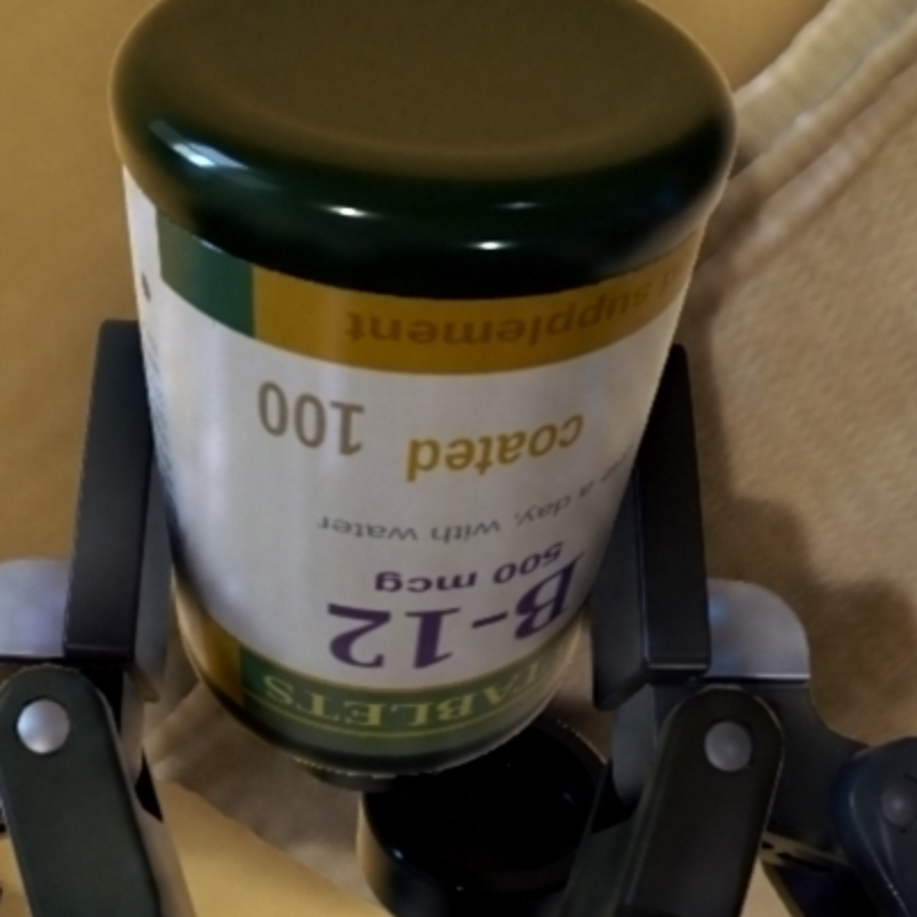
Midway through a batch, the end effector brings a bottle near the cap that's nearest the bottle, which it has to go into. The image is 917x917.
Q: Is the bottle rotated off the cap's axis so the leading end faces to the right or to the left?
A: Left

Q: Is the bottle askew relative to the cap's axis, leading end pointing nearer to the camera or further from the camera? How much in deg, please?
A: Further, 14.8 degrees

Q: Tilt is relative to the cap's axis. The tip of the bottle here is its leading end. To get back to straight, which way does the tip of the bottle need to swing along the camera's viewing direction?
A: Toward the camera

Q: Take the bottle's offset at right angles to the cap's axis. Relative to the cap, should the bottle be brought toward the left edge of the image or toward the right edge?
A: It should be brought toward the right edge.

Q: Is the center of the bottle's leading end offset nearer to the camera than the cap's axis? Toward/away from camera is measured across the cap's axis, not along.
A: No

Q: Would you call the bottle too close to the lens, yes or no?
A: No

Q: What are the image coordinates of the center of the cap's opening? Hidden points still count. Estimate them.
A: (493, 790)

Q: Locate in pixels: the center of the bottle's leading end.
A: (371, 697)

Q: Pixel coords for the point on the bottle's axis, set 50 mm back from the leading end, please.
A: (391, 457)

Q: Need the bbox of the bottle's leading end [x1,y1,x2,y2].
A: [265, 611, 477, 792]

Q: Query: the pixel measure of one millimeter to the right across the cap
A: 6.7

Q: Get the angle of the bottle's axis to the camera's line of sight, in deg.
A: 31.3 degrees

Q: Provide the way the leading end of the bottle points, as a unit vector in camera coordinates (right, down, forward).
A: [-0.08, 0.63, 0.77]

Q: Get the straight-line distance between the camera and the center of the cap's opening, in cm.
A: 16.8 cm

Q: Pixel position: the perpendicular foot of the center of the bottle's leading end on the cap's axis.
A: (503, 729)

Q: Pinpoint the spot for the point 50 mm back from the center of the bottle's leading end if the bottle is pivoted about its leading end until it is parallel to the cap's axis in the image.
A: (389, 387)

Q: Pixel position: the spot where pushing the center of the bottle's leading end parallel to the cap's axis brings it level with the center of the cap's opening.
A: (367, 759)
